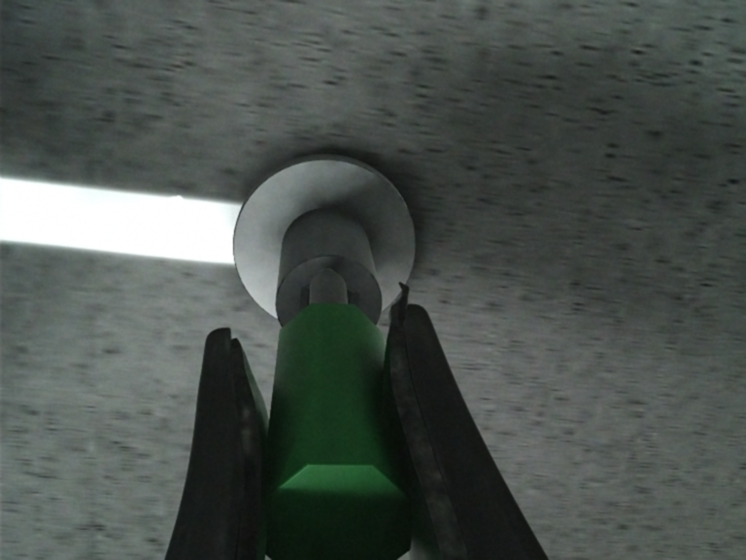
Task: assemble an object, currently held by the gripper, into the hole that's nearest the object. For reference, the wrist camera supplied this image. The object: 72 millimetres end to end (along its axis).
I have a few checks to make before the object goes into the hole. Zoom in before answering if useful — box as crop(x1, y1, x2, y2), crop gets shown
crop(240, 170, 450, 380)
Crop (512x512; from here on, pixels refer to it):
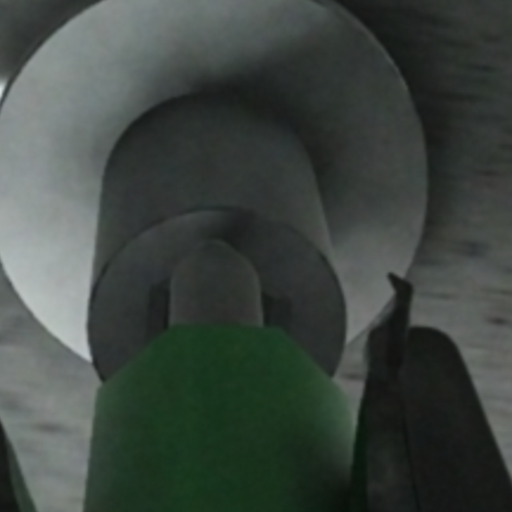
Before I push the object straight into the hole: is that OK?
No. Move the object 7.1 mm away from the camera. Then slide it straight in.
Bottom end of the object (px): (213, 255)
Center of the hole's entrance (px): (218, 329)
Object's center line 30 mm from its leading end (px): (220, 422)
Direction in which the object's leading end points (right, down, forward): [-0.08, -0.37, 0.93]
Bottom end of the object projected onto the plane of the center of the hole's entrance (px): (213, 251)
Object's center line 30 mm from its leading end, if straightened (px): (224, 423)
